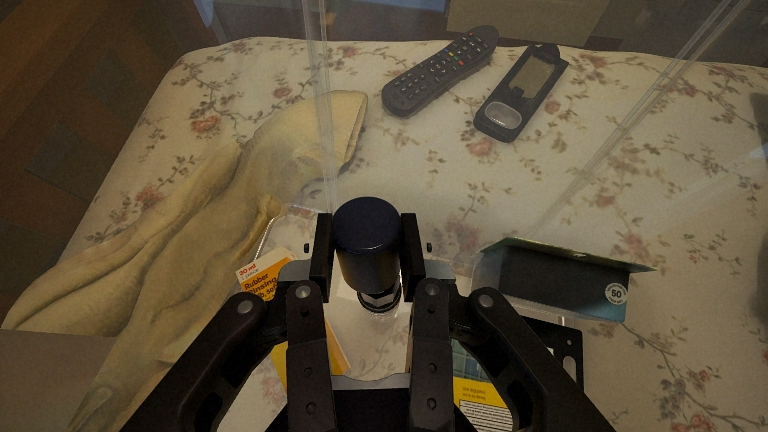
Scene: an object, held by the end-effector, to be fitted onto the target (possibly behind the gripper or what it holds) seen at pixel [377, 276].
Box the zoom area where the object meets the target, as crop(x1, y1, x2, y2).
crop(300, 200, 440, 340)
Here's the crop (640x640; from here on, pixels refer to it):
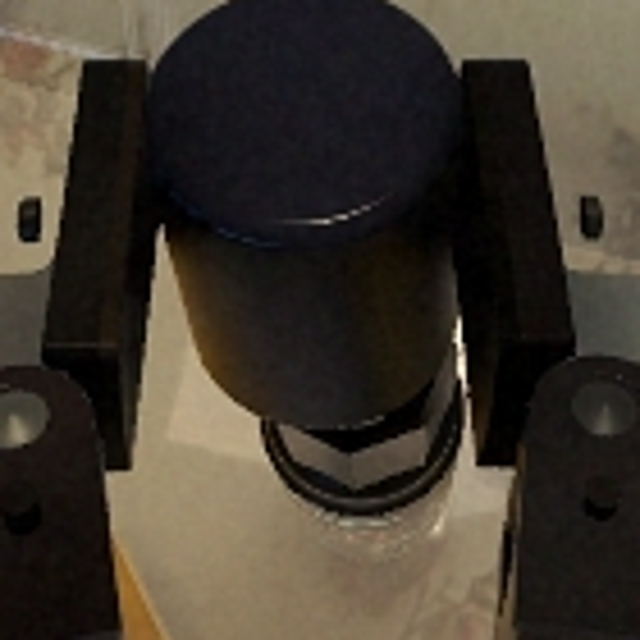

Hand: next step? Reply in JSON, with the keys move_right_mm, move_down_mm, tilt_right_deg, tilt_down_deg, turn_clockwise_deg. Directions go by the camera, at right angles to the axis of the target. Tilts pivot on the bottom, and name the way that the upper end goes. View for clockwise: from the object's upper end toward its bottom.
{"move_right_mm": 3.3, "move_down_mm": 1.9, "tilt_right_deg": 1, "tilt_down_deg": 13, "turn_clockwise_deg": 0}
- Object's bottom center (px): (324, 302)
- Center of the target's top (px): (354, 348)
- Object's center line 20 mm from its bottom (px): (314, 220)
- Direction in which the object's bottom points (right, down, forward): [0.03, 0.61, 0.79]
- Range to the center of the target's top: 19.8 cm

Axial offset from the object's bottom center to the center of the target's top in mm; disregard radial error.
Hard to tell from nearly end-on: about 10 to 31 mm. A side view would settle it.
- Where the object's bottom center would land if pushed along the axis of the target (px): (331, 335)
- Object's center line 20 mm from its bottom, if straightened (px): (316, 256)
